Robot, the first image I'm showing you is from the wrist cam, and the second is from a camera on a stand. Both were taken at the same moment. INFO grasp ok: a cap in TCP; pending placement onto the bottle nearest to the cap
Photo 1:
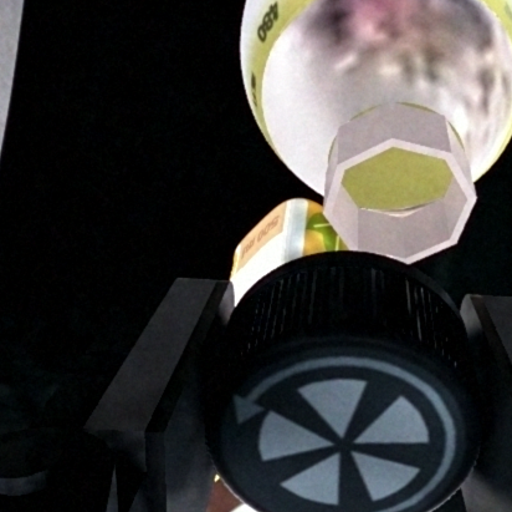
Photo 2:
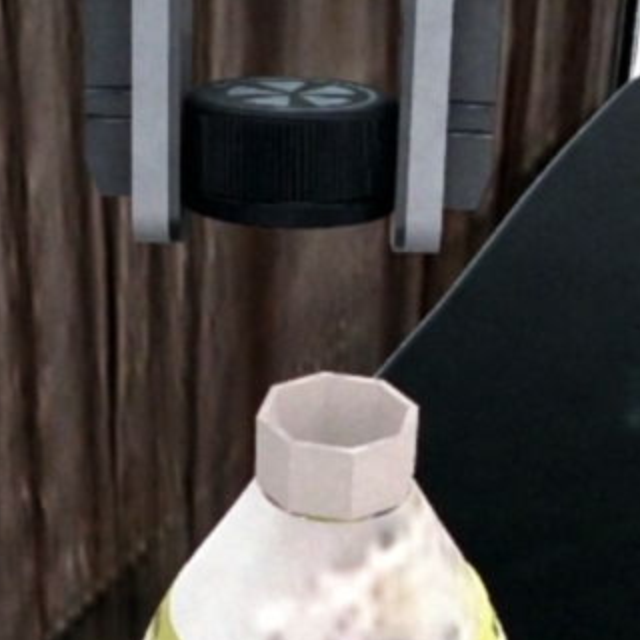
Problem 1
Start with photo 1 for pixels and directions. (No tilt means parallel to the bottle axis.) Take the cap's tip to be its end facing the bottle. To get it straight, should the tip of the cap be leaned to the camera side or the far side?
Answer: Lean it 10° to the camera side.
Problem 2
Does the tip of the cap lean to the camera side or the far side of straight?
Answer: It leans to the far side, by 10°.
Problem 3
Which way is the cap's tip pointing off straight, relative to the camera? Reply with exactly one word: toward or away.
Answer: away
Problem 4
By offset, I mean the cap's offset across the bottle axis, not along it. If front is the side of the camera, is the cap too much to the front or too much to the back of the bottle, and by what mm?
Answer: Too much to the front, 1.0 mm.
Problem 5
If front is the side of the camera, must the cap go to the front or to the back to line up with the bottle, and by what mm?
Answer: To the back, 1.0 mm.
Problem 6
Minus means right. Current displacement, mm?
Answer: 8.1 mm
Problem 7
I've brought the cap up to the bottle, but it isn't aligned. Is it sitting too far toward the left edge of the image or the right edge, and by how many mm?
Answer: The left edge, 8.1 mm
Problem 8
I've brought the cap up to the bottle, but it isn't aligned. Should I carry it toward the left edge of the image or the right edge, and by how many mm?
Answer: The right edge, 8.1 mm
